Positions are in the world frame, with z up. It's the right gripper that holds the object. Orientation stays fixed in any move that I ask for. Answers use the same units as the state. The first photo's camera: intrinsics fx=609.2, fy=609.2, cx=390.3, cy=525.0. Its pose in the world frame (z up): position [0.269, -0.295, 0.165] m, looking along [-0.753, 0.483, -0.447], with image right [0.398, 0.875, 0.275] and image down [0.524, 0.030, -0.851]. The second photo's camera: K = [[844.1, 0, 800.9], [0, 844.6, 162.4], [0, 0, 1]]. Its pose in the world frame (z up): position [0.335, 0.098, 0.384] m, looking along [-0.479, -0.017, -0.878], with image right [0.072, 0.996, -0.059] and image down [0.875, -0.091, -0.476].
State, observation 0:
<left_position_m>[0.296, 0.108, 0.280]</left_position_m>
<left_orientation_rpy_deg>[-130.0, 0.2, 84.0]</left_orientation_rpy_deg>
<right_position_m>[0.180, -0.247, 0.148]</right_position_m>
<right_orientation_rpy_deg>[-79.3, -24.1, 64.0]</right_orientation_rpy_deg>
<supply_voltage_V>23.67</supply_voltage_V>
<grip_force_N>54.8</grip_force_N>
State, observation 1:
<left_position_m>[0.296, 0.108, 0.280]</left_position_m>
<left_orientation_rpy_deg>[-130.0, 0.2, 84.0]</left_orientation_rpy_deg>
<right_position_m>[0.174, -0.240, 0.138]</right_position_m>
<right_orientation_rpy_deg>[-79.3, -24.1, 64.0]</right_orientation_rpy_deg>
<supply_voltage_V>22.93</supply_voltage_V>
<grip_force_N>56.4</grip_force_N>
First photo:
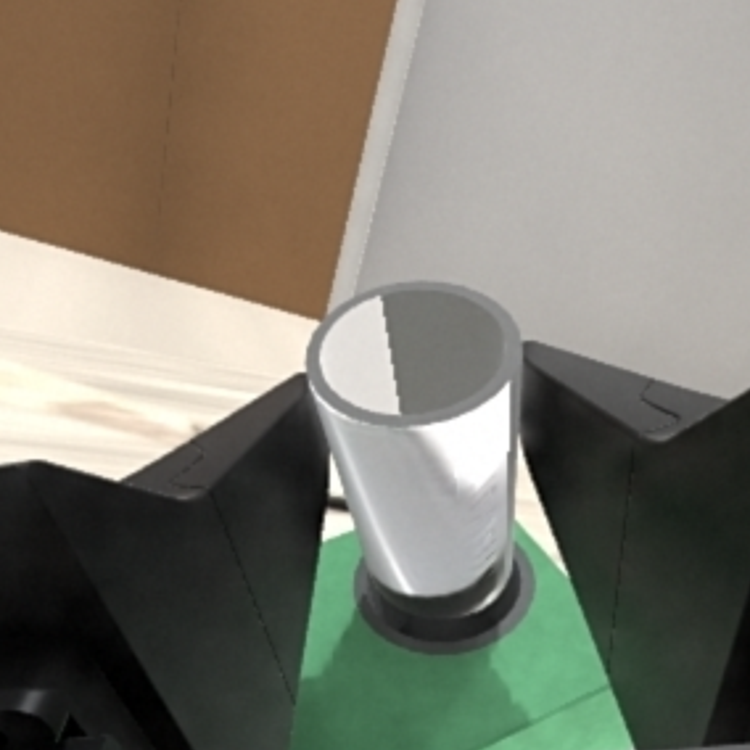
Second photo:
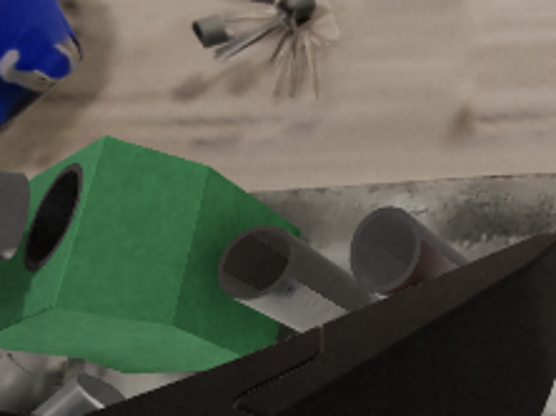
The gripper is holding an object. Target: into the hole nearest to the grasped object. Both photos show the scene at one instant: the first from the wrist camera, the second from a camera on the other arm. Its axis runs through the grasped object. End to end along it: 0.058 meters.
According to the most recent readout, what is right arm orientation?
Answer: [-79.3, -24.1, 64.0]

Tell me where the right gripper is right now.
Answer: [0.174, -0.240, 0.138]

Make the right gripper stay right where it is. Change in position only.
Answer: [0.000, 0.000, 0.000]
